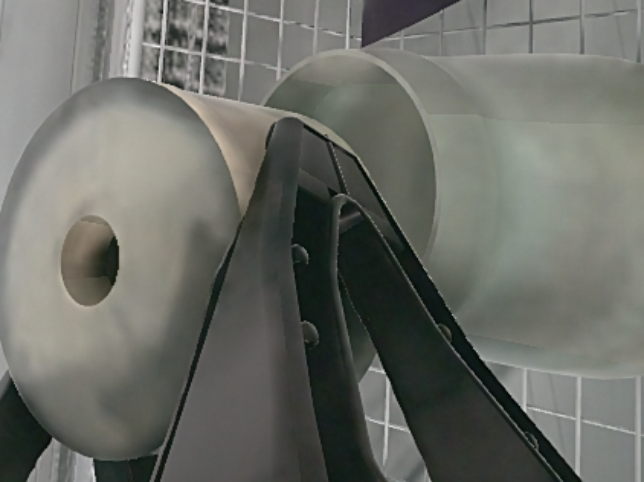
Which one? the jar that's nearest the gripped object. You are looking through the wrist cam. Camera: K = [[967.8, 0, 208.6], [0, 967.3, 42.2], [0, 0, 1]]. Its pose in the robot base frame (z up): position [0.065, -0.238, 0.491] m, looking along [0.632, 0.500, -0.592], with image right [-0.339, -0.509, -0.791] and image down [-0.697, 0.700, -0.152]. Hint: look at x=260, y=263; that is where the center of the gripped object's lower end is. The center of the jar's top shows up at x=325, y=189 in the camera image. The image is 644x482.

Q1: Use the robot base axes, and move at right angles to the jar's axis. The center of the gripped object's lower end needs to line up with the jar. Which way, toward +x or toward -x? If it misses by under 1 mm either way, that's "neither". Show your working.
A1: Move toward the bottom of the picture ≈ -12.3 mm, along [-0.78, 0.62, 0.00]
Move away from the viewer ≈ -7.7 mm, along [0.62, 0.78, 0.00]
x: -12.3 × -0.78 + -7.7 × 0.62 = 4.8 mm
So: +x
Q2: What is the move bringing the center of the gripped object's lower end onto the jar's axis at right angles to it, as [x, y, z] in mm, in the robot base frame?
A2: [4.8, -13.7, 0.0]
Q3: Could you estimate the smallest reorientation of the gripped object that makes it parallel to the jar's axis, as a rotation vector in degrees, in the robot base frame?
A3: [-8, 6, 0]
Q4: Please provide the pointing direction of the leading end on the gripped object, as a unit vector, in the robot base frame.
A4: [0.10, 0.14, -0.99]
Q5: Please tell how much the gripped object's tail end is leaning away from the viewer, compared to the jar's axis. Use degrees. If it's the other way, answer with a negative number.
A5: -10
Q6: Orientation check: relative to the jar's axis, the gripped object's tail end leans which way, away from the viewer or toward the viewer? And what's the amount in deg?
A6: toward, 10 deg
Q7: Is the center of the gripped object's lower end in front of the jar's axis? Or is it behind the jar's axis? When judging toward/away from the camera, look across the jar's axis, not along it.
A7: behind
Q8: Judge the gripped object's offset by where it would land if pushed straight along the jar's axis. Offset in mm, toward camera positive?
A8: -7.7 mm
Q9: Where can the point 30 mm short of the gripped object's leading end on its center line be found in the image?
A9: x=123, y=260
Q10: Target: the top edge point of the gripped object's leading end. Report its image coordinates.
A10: x=267, y=110
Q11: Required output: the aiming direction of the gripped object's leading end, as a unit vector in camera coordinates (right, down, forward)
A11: [0.68, 0.18, 0.72]
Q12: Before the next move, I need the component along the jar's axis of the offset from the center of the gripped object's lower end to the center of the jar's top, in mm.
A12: 6.5 mm
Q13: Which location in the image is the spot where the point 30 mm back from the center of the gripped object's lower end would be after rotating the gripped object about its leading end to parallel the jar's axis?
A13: x=101, y=259
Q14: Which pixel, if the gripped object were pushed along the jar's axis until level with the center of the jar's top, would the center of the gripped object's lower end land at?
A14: x=290, y=264
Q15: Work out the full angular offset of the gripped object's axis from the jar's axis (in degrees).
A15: 10 deg
